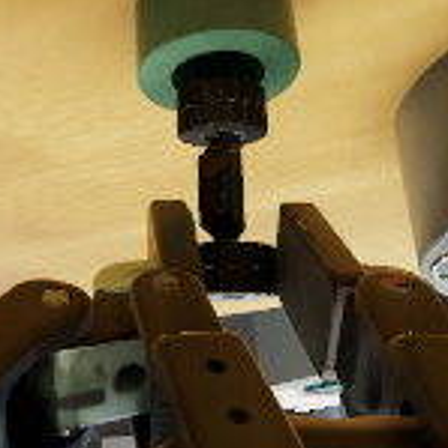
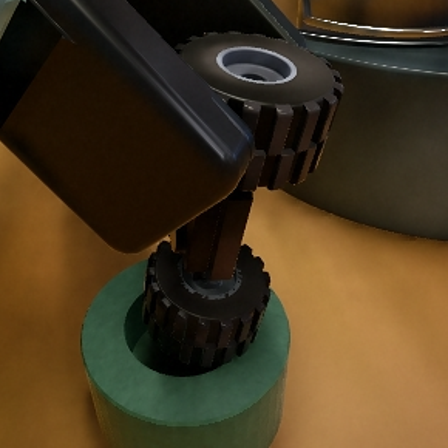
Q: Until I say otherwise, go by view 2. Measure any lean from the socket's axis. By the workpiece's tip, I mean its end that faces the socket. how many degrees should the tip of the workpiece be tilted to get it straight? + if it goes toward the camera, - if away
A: +5°

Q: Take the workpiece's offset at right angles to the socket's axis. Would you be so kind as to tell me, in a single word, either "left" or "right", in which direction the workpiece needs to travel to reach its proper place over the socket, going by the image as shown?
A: left

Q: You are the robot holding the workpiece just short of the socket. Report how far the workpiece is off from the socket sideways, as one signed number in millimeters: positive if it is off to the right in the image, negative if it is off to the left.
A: +2.9 mm

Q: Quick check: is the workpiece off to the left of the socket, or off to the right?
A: It's off to the right.

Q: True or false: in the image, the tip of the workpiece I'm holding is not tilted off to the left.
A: False

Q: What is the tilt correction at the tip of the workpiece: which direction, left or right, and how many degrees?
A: Right, 9°
